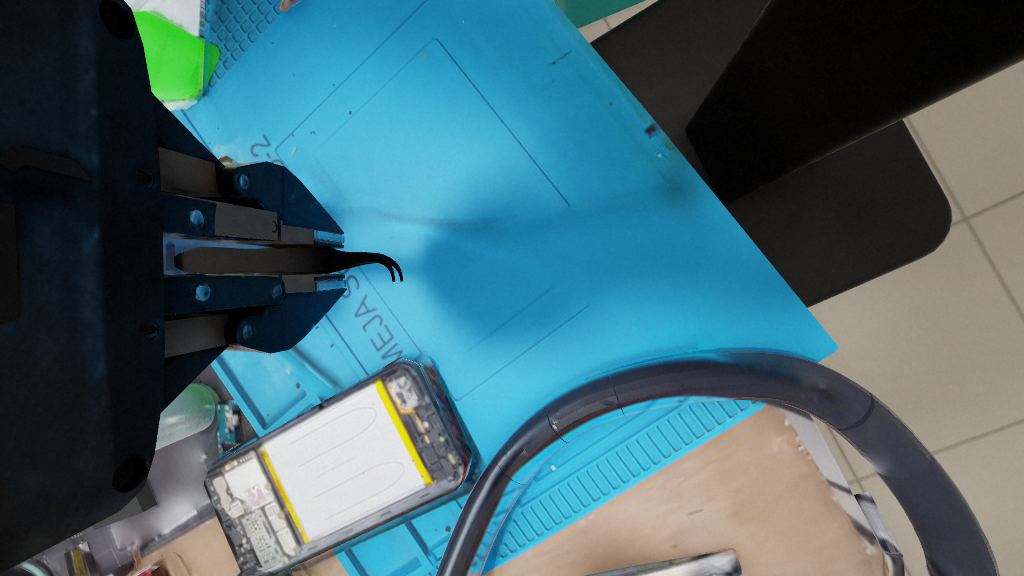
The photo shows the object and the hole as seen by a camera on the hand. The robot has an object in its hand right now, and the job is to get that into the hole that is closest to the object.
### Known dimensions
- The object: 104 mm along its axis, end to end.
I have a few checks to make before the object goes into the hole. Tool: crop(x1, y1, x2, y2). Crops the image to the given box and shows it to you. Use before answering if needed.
crop(160, 180, 280, 300)
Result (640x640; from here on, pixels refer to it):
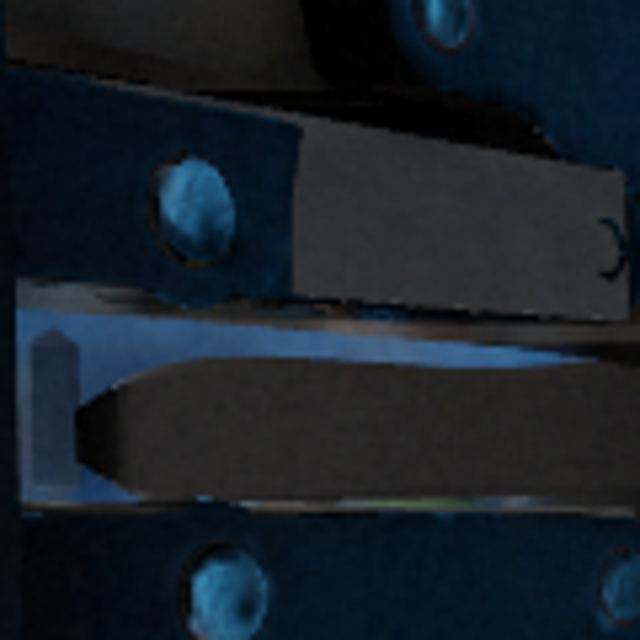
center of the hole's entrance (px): (56, 414)
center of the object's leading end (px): (90, 436)
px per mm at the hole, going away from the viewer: 12.9
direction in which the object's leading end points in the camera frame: [-0.97, -0.01, 0.26]
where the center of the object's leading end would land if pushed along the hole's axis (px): (78, 436)
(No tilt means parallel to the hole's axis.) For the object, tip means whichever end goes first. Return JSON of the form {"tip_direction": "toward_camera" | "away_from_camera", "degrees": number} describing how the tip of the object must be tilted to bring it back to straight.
{"tip_direction": "toward_camera", "degrees": 4}
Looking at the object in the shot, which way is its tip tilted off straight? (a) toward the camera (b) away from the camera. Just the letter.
b
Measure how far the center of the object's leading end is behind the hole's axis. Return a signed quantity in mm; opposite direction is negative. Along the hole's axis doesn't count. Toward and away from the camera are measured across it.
1.7
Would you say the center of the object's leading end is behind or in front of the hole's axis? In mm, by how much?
1.7 mm behind
